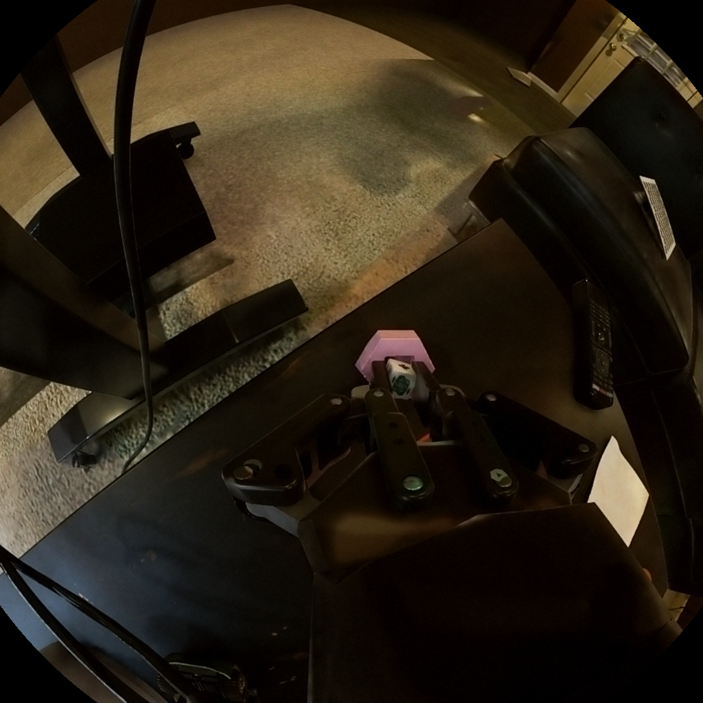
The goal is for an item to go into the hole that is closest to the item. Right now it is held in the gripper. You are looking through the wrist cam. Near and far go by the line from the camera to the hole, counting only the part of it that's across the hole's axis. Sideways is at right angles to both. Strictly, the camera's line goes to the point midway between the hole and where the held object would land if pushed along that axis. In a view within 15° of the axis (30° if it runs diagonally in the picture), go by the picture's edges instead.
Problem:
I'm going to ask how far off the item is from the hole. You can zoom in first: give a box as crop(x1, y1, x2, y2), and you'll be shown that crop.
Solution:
crop(340, 320, 440, 420)
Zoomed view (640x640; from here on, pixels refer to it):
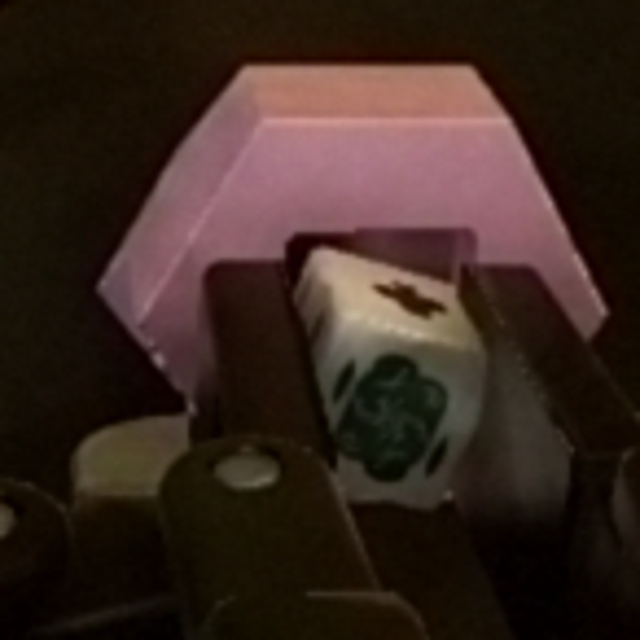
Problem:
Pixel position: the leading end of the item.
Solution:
(361, 340)
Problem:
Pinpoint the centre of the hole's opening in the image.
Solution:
(376, 320)
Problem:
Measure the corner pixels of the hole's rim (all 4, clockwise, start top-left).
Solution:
(283, 228), (479, 226), (464, 407), (276, 411)
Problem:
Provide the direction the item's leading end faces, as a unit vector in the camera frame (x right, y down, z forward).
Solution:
[-0.01, -0.36, 0.93]
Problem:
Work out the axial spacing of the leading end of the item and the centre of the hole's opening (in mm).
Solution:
2.0 mm
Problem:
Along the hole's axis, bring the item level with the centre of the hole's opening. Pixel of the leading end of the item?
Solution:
(357, 331)
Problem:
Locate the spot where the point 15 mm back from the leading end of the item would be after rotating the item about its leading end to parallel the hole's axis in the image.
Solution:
(386, 411)
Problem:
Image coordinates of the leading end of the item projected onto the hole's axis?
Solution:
(380, 329)
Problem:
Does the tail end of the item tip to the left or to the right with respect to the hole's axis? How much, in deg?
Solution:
0°
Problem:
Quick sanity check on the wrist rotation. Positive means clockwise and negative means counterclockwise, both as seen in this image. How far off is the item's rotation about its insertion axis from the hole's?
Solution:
19°
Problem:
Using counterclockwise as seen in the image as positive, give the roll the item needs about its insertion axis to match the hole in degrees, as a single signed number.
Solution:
19
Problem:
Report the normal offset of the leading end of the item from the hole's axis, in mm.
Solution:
2.1 mm
